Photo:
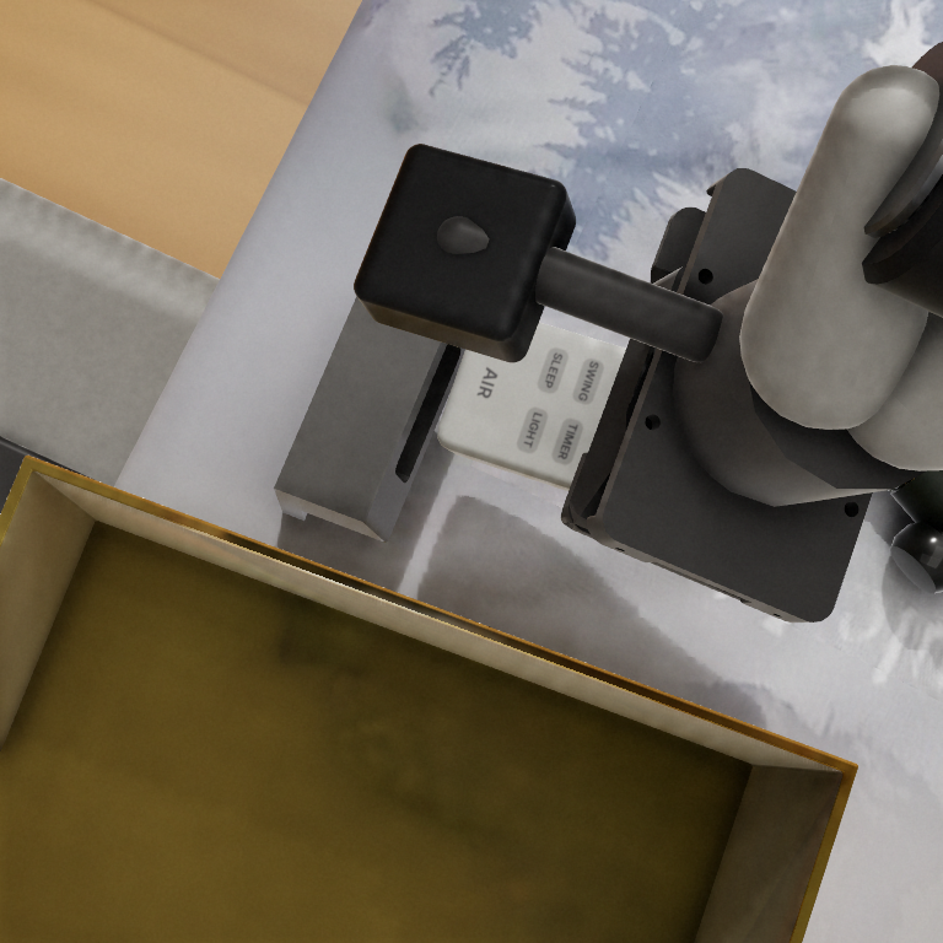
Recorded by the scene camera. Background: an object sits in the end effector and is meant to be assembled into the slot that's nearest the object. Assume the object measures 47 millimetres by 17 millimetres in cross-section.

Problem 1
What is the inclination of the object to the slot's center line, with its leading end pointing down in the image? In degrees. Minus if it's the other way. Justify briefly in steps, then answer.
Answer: Leading end at (460,377)
30 mm back along its center line: (548,405)
If it were straight, that would be at (547,407)
The difference has a component of 2.8 px up in the image
At about 3.19 px/mm, that's 2.8 / 3.19 = 0.9 mm
Its tail end leans asin(0.9 / 30) = 2° that way, so its leading end points down in the image
Answer: 2
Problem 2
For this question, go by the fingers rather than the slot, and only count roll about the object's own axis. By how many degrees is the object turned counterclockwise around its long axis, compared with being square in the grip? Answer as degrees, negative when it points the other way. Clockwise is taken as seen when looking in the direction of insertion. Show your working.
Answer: Across its leading end, its midline runs from (438,441) to (482,313)
Square in the fingers, that would run from (436,440) to (484,316)
So it's rolled about 7° counterclockwise
Answer: 7
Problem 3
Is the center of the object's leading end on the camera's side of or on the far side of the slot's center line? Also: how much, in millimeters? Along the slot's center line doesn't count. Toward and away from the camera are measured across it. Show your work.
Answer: Leading end at (460,377), slot at (428,409)
Gap along the axis ≈ 6.4 mm
Pushed straight in, it lands at (442,371)
Its miss has a component of 0.0 px away from the camera
Scale that way ≈ 0.89 px/mm
Offset = 0.0 / 0.89 = 0.0 mm
Answer: 0.0 mm
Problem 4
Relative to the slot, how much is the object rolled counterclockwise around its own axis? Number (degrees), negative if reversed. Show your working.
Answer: Across its leading end, its midline runs from (438,441) to (482,313)
Matched to the slot, that would run from (436,440) to (484,316)
So it's rolled about 6° counterclockwise
Answer: 6
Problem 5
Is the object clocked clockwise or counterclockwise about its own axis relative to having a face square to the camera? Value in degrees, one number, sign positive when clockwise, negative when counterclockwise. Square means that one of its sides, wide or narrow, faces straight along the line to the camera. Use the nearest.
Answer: 7
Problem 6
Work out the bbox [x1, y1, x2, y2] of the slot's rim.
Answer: [393, 332, 462, 485]
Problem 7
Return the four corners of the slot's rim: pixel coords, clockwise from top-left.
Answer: (452,332), (462,350), (406,485), (393,471)
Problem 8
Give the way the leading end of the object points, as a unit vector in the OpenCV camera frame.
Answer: [-0.92, -0.30, 0.25]
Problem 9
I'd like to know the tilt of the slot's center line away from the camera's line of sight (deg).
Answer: 73°
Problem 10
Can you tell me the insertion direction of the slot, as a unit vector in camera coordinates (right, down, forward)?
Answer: [-0.91, -0.33, 0.25]
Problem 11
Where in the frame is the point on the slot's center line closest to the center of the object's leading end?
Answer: (447,416)
